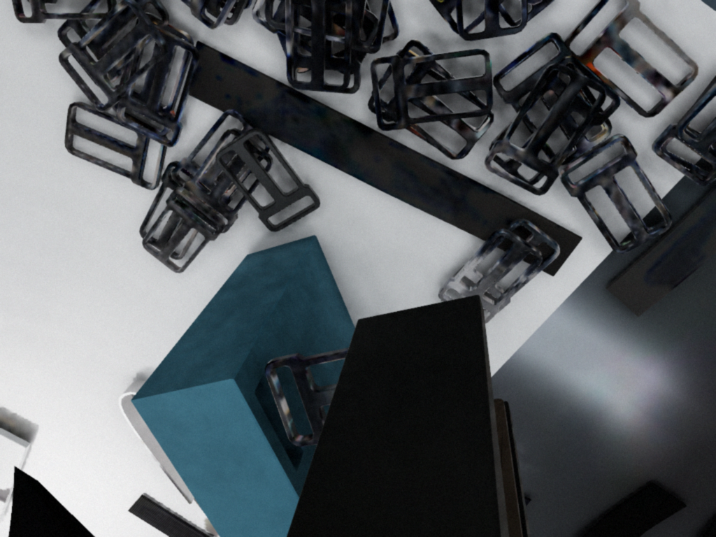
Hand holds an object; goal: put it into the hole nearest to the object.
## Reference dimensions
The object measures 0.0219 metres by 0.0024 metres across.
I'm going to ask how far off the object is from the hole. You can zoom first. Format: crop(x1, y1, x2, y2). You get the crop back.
crop(130, 210, 400, 480)
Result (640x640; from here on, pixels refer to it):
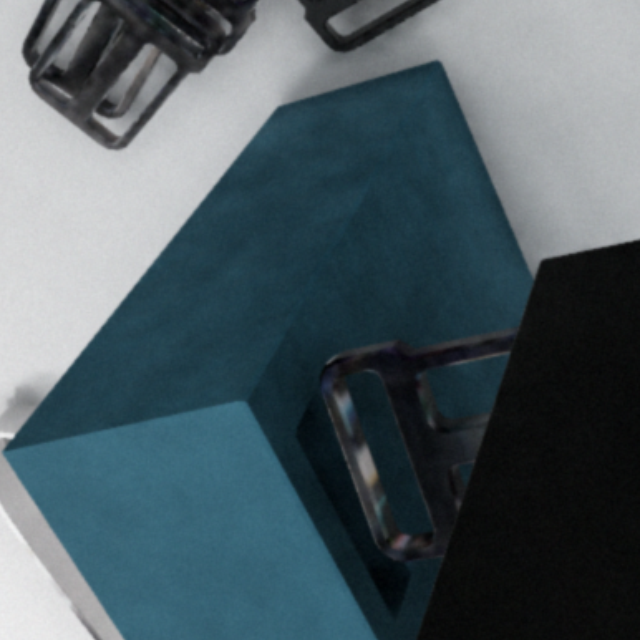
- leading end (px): [351, 462]
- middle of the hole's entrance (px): [356, 508]
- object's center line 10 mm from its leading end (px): [443, 444]
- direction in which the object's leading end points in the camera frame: [-0.92, 0.25, 0.29]
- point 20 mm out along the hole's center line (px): [528, 476]

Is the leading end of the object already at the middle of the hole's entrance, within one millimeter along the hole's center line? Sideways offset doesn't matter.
no
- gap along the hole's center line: 6 mm
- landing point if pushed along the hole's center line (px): [297, 473]

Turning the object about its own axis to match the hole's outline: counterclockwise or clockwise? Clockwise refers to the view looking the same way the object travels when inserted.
counterclockwise

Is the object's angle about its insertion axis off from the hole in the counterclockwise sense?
No.

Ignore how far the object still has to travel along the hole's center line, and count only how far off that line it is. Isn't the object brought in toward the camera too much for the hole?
Yes
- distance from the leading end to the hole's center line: 12 mm
